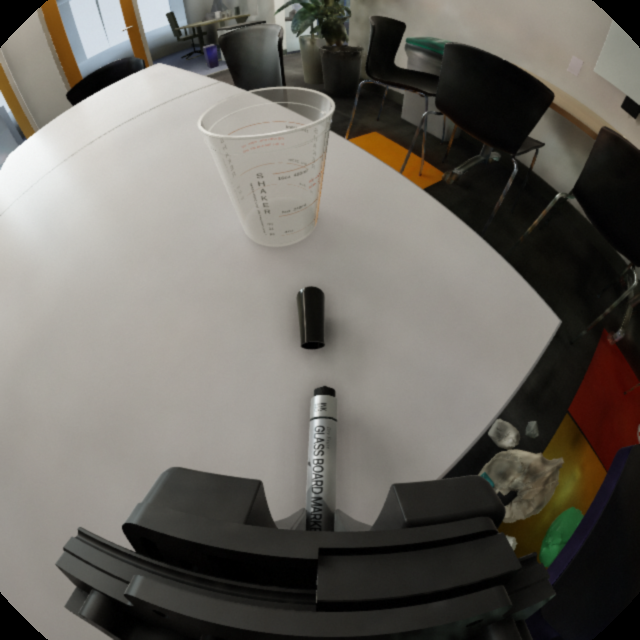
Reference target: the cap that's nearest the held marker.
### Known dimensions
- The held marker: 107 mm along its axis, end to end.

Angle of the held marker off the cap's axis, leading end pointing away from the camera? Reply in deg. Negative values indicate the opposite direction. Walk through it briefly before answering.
If it were straight, the held marker would be seen about 79° from end-on
It's seen about 65° from end-on
Its back end leans 79 - 65 = 14° closer to the camera, so its leading end points farther from the camera
Answer: +14
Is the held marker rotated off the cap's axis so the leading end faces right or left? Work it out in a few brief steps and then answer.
Leading end at [324, 385]
50 mm back along its center line: [322, 465]
If it were straight, that would be at [329, 466]
The difference has a component of 7.7 px left
At about 1.76 px/mm, that's 7.7 / 1.76 = 4.4 mm
Its back end leans asin(4.4 / 50) = 5° that way, so its leading end points right
Answer: right
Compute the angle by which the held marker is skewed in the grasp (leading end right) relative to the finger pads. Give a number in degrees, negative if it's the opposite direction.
0
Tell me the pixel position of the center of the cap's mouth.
[312, 345]
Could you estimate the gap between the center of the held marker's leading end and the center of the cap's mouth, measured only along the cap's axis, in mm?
27.7 mm
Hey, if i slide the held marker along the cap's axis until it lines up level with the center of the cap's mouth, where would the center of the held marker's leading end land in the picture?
[322, 343]
